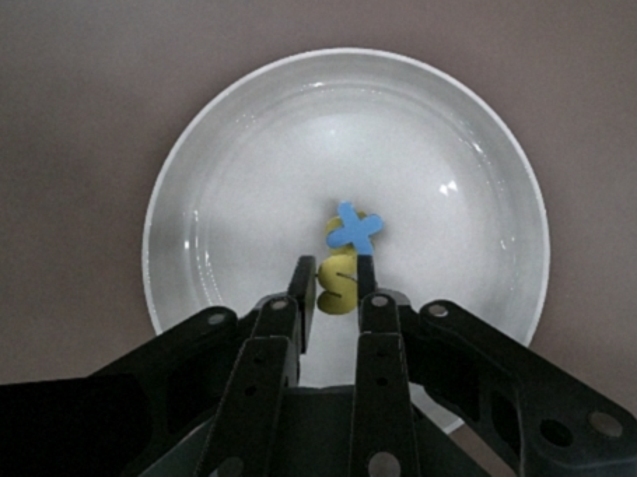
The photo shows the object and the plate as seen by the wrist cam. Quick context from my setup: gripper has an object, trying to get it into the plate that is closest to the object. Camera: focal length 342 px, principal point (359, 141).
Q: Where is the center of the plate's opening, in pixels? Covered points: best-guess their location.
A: (349, 244)

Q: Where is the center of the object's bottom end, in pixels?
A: (339, 282)

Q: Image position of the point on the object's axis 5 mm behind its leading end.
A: (339, 283)

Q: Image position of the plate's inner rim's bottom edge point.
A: (349, 456)

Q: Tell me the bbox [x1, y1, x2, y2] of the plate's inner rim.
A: [149, 54, 543, 455]

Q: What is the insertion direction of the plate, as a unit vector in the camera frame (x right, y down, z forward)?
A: [-0.02, 0.09, 1.00]

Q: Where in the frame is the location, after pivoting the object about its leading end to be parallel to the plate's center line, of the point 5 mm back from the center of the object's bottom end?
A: (339, 286)

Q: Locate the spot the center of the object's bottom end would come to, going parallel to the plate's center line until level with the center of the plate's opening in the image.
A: (340, 278)

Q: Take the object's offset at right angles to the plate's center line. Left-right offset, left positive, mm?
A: 4 mm

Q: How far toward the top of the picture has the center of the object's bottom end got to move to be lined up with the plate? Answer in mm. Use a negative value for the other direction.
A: 16

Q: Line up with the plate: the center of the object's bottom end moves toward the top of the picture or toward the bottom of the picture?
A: up

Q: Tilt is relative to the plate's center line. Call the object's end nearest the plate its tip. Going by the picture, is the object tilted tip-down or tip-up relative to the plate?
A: tip-down

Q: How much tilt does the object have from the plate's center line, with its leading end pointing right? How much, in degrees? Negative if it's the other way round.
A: 1
